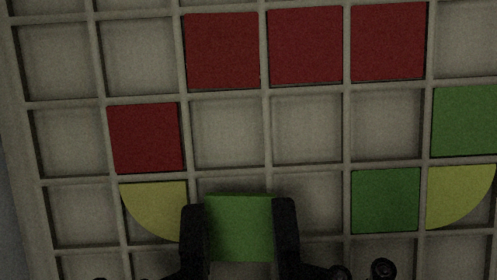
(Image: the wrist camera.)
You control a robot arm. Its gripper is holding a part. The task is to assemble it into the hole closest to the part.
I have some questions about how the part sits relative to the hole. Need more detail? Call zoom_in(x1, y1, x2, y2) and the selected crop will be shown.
zoom_in(170, 120, 330, 280)
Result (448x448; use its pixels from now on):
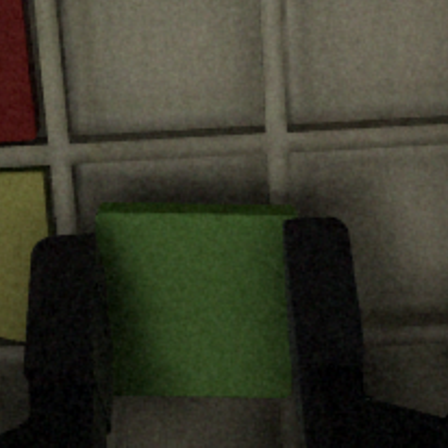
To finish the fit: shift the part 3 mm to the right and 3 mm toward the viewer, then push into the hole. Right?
Not yet. That move goes the wrong way. Roll the part 5 deg anticlockwise, as seen from its tail end. Move the part 3 mm to the left and 3 mm toward the viewer. Then slide it straight in.
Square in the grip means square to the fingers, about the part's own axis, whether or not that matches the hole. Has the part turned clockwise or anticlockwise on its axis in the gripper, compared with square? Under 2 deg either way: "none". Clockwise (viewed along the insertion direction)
clockwise
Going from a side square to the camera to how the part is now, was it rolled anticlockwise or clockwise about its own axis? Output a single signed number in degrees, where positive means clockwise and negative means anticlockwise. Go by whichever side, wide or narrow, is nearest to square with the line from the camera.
0
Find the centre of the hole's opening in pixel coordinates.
(175, 250)
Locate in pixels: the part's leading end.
(195, 295)
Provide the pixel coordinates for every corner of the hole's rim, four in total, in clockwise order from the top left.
(69, 163), (268, 152), (277, 333), (86, 343)
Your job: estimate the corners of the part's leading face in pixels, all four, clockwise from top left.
(97, 201), (297, 205), (289, 384), (98, 381)
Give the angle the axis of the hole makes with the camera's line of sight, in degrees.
24 deg
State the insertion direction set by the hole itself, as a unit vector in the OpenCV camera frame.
[0.00, -0.24, 0.97]
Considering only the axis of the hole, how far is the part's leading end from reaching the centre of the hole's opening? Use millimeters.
7 mm
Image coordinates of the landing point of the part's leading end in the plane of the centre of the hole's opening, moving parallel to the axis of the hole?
(196, 271)
